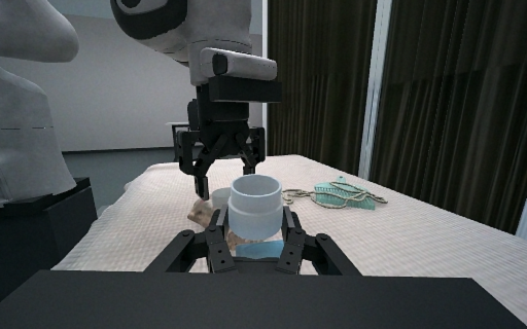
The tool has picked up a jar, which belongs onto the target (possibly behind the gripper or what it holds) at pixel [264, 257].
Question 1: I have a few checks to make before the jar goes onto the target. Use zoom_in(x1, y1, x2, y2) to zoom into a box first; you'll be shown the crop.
zoom_in(180, 150, 330, 300)
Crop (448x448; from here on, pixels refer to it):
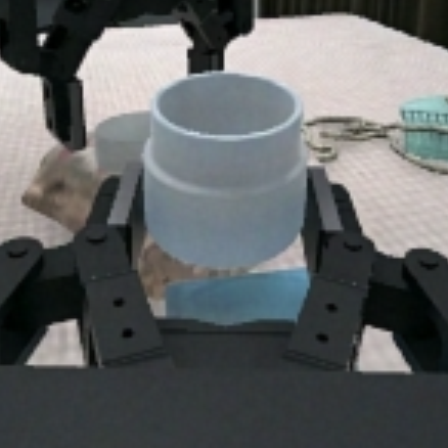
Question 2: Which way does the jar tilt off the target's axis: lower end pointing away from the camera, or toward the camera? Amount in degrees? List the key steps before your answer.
If it were straight, the jar would be seen about 61° from end-on
It's seen about 54° from end-on
Its tail end leans 61 - 54 = 7° toward the camera, so its lower end points away from the camera
Answer: 7° away
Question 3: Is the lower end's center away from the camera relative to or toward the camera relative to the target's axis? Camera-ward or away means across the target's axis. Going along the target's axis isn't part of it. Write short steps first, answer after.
Lower end at [224, 216], target at [252, 319]
Gap along the axis ≈ 28.4 mm
Pushed straight on, it lands at [226, 295]
Its miss has a component of 24.7 px away from the camera
Scale that way ≈ 1.99 px/mm
Offset = 24.7 / 1.99 = 12.4 mm
Answer: away
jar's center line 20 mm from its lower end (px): [225, 162]
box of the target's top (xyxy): [165, 265, 358, 391]
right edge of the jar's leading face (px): [302, 217]
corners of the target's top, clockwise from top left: [165, 283], [308, 265], [358, 363], [177, 391]
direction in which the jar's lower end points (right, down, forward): [-0.03, 0.93, 0.36]
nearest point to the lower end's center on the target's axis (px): [251, 236]
